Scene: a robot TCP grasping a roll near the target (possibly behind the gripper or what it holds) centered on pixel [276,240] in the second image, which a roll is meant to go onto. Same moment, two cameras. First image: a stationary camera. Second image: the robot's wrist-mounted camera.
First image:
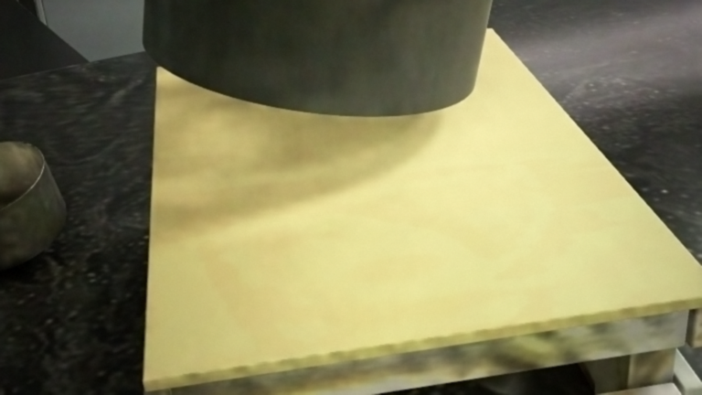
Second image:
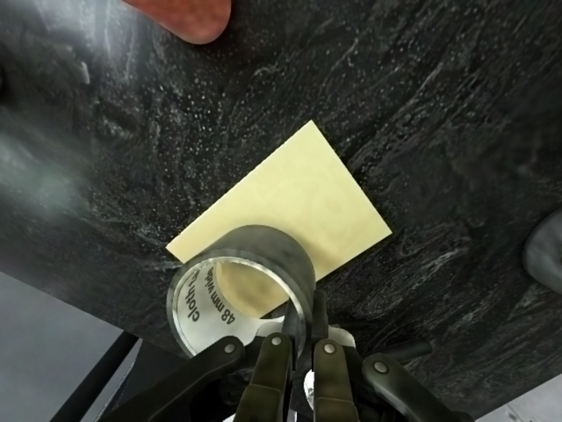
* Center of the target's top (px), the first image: (369, 150)
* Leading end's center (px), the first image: (311, 55)
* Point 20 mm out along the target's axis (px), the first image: (364, 77)
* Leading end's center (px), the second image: (259, 278)
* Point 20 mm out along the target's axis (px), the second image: (275, 253)
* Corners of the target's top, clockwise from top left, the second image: (163, 248), (311, 118), (393, 232), (251, 324)
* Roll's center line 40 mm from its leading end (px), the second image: (241, 312)
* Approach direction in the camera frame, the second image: [0.01, -0.34, 0.94]
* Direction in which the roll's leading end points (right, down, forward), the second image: [0.18, -0.20, 0.96]
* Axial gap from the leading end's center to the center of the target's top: 17.5 mm
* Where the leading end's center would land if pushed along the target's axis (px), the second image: (261, 265)
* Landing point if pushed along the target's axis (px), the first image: (316, 115)

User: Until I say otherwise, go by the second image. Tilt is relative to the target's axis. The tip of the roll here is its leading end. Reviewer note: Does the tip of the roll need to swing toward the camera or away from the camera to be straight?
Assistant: The tip needs to swing 7° toward the camera.

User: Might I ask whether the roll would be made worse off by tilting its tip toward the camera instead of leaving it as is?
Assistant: No

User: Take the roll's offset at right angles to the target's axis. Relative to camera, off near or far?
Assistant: Far

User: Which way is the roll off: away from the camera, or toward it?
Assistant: away

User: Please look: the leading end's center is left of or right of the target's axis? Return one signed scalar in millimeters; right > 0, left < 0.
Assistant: -9.8

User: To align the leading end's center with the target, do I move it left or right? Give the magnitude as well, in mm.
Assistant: Right, 9.8 mm

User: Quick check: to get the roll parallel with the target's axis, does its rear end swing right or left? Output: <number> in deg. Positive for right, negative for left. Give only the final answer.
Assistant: 11

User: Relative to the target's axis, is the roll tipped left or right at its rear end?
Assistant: Left

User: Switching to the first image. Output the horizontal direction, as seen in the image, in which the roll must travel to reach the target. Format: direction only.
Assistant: right

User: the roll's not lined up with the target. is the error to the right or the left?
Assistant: to the left

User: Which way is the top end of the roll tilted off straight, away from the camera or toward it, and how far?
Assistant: Away from the camera, 4 degrees

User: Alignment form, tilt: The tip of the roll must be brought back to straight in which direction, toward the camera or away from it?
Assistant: The tip must be brought back 4° away from the camera.
